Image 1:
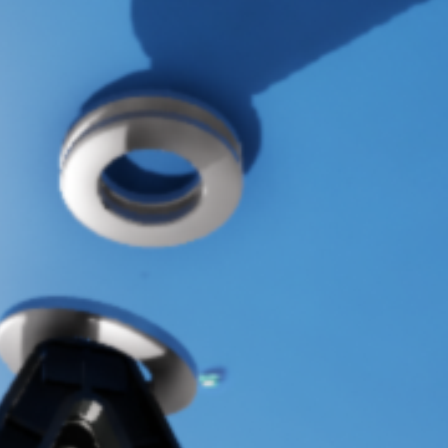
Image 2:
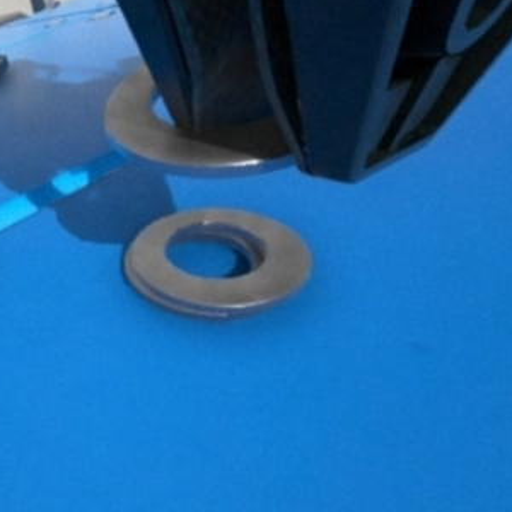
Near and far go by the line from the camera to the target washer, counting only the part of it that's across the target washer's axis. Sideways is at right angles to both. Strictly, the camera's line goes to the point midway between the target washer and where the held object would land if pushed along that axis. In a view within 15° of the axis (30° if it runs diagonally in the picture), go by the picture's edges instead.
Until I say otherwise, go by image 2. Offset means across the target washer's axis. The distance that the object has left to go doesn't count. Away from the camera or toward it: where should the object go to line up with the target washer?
Away from it

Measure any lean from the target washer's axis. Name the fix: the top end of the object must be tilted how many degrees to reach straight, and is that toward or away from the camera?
13 degrees away from the camera
